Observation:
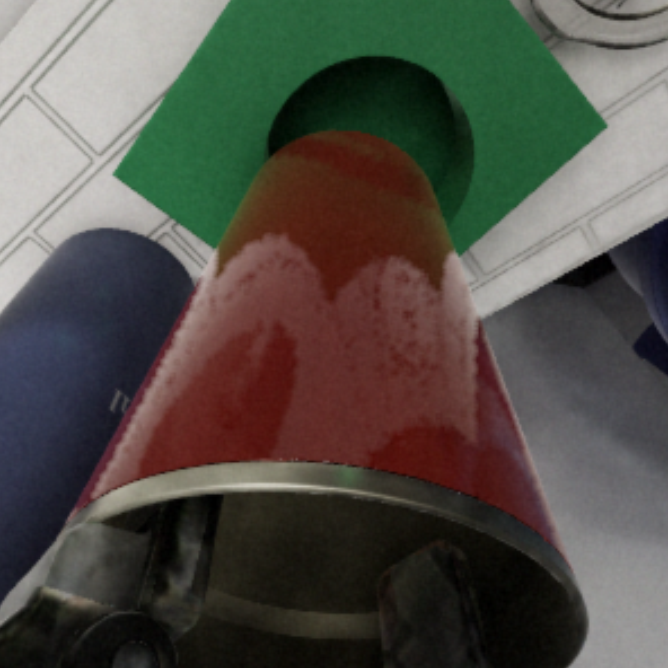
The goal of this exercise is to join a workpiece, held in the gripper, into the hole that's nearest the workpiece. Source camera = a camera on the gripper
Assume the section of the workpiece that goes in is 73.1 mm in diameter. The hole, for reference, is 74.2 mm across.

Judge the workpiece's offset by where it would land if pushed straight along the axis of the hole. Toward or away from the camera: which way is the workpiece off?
Away from the camera
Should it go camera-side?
Yes.
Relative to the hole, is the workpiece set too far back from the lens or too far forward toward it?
Too far back from the lens, 14.7 mm.
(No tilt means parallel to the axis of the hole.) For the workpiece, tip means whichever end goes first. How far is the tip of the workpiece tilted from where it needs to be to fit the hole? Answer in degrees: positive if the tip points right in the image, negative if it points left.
+6°
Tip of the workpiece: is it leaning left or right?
Right.
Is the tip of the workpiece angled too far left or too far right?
Too far right
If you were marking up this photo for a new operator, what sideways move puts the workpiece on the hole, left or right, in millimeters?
Right, 13.2 mm
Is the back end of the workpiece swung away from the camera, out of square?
Yes
